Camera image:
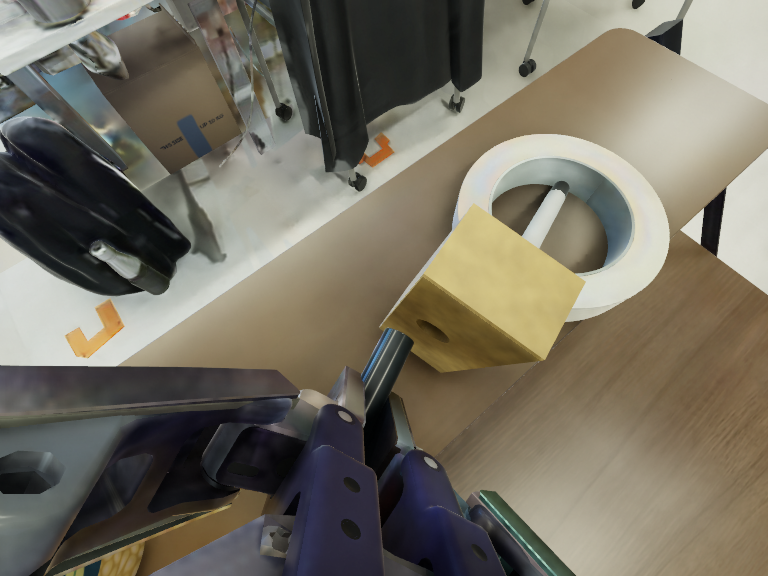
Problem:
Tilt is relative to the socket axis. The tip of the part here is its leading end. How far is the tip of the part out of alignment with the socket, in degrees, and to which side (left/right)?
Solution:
8 degrees, left
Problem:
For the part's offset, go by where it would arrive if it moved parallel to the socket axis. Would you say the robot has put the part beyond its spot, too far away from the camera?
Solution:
No
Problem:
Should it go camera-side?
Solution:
No.
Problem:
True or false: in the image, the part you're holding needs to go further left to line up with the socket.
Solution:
False
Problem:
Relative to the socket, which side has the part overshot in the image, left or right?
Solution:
Left
